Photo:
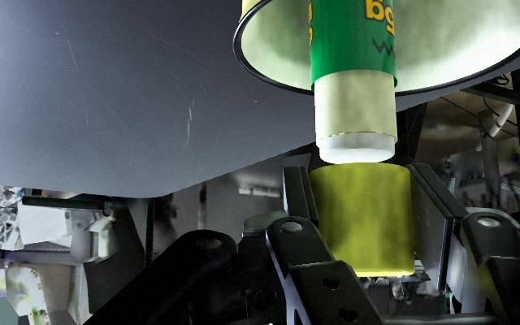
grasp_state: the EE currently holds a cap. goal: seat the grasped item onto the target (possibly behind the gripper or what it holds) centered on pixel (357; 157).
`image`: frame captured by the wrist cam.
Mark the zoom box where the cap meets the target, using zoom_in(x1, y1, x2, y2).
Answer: zoom_in(240, 90, 470, 320)
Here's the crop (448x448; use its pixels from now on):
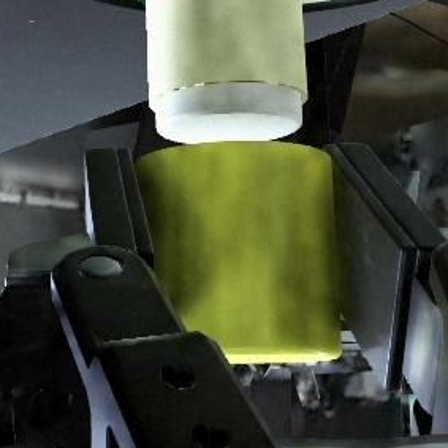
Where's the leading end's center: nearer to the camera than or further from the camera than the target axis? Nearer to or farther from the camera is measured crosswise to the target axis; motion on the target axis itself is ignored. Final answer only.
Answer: nearer
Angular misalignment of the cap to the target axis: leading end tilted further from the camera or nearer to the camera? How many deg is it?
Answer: further, 1°
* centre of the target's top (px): [228, 130]
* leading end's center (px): [230, 163]
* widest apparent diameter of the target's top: 146 px
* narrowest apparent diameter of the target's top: 34 px
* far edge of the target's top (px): [229, 146]
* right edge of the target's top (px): [303, 127]
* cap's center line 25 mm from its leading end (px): [236, 327]
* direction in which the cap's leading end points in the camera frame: [0.00, -0.97, 0.24]
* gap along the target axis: 9 mm
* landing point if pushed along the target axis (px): [227, 104]
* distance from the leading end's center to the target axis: 17 mm
